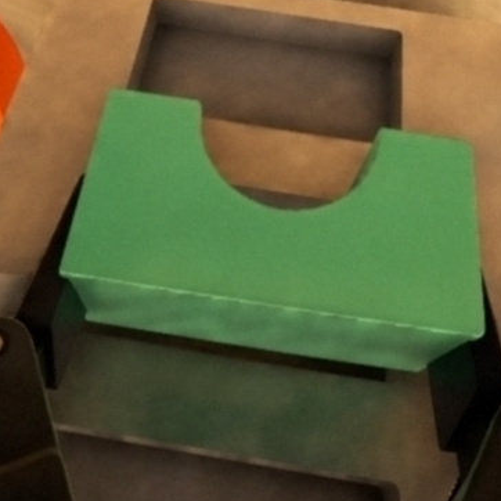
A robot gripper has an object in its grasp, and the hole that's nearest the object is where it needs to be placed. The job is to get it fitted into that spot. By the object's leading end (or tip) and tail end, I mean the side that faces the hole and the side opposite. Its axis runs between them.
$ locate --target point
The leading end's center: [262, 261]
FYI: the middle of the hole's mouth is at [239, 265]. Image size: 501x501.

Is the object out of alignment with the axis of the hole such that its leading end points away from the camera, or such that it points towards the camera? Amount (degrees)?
Away, 2 degrees
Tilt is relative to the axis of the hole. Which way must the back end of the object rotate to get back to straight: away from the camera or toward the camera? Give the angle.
Away from the camera, 2°
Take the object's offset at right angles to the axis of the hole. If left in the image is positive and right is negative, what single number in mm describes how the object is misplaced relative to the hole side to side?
-5 mm
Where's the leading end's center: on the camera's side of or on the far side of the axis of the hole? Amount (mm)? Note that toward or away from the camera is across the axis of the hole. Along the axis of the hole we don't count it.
Far side, 2 mm
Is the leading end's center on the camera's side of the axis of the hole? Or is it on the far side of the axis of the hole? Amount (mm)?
Far side, 2 mm
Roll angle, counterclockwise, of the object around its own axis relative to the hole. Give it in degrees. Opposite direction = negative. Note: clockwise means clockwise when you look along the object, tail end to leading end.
1
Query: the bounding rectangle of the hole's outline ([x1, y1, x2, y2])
[54, 163, 401, 386]
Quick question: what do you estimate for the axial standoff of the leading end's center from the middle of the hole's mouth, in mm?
2 mm
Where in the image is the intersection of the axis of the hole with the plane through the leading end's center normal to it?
[239, 263]
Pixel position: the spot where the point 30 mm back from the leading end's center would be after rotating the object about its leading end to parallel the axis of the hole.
[274, 211]
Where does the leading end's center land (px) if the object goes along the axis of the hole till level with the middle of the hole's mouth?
[261, 263]
